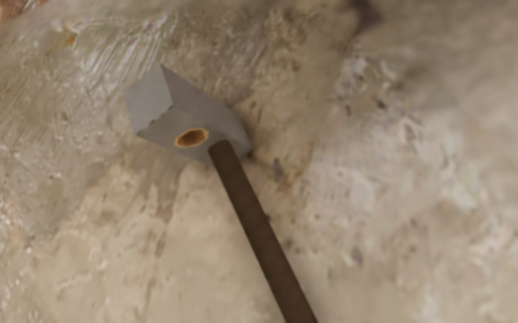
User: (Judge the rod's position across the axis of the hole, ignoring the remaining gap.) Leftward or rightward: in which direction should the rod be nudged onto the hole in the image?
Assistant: Leftward

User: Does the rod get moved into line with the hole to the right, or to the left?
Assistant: left

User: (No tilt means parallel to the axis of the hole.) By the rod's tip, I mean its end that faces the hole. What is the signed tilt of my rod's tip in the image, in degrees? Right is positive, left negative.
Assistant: -5°

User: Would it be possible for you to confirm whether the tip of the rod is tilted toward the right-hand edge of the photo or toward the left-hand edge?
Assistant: It is tilted toward the left-hand edge.

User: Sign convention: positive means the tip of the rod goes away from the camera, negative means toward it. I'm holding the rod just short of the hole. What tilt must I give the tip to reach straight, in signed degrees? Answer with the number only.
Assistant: 8

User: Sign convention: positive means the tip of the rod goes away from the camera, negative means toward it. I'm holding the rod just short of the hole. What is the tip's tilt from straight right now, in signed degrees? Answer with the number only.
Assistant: -8
